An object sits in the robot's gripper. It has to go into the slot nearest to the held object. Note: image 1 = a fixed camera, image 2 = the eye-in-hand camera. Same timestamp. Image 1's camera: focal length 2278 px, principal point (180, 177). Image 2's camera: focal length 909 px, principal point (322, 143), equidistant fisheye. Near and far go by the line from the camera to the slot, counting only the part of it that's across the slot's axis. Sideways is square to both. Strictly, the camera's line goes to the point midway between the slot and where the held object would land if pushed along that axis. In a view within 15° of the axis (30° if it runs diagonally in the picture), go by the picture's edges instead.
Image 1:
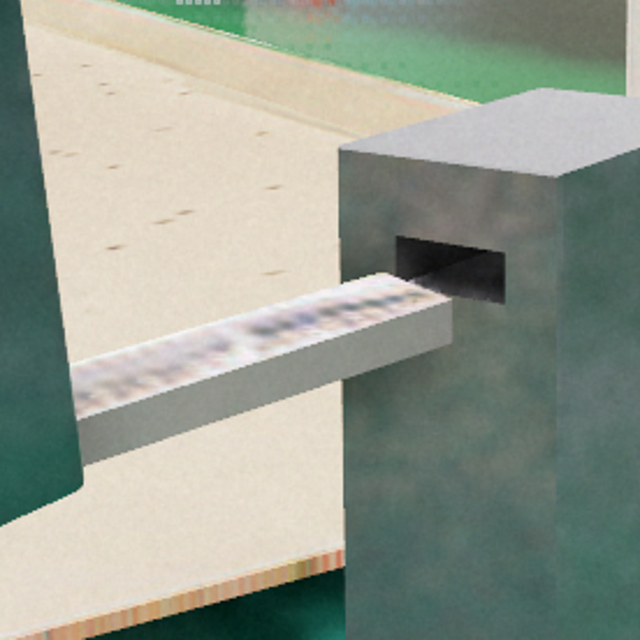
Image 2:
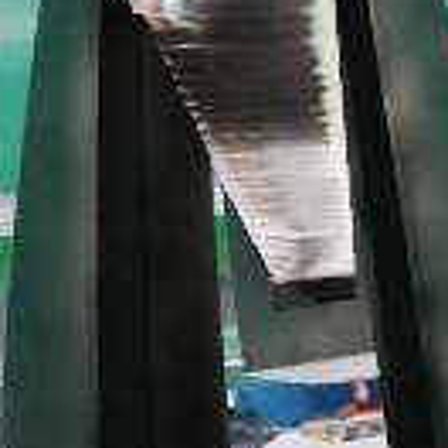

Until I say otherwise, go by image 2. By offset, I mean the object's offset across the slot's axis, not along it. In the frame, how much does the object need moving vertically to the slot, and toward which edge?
3.6 mm, toward the bottom edge
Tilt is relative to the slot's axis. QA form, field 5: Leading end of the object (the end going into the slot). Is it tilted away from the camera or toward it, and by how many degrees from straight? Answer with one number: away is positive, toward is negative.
8°
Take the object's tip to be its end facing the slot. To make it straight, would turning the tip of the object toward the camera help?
Yes
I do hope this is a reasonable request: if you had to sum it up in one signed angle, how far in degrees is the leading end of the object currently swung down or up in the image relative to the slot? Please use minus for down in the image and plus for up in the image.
-10°
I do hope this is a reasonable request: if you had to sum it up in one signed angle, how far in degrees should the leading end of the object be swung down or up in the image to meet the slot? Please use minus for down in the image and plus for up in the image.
+10°
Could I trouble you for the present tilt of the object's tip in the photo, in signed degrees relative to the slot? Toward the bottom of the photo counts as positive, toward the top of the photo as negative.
+10°
